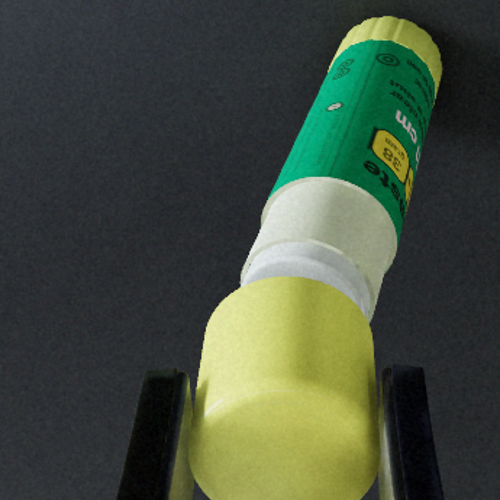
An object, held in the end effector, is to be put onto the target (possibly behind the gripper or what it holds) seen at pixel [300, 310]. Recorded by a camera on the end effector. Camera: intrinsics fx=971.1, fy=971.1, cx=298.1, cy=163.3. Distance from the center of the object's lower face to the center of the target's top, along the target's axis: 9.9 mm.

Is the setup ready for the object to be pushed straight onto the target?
No. Tilt the object's back end 11° left and 8° farther from the camera, pivoting on its leading end. Then slide it straight on.
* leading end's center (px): [288, 345]
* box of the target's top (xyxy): [238, 257, 365, 360]
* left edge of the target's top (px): [239, 288]
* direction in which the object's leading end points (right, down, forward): [0.02, -0.46, 0.89]
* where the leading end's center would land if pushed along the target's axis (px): [301, 311]
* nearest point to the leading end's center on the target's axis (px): [288, 345]
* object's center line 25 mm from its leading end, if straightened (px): [251, 449]
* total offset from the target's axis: 0 mm
